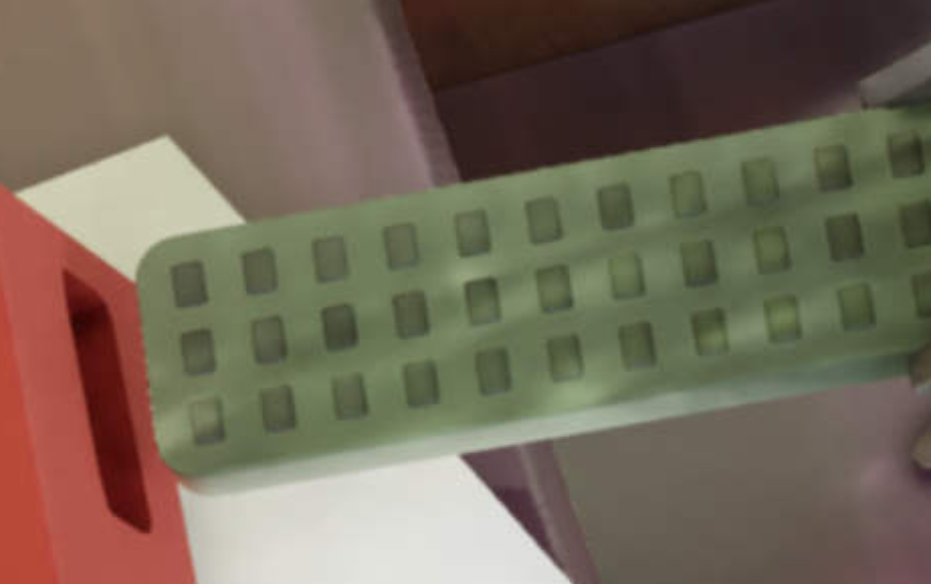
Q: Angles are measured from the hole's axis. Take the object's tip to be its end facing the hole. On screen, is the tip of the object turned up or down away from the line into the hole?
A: up
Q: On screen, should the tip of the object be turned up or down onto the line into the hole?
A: down
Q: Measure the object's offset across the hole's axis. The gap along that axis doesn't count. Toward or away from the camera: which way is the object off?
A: Toward the camera
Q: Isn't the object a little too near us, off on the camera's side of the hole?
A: Yes
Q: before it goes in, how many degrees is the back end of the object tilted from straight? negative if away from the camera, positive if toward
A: -9°
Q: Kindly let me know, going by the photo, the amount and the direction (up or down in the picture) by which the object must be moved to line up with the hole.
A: Down, 2 mm
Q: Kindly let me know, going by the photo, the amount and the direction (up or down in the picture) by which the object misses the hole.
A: Up, 2 mm
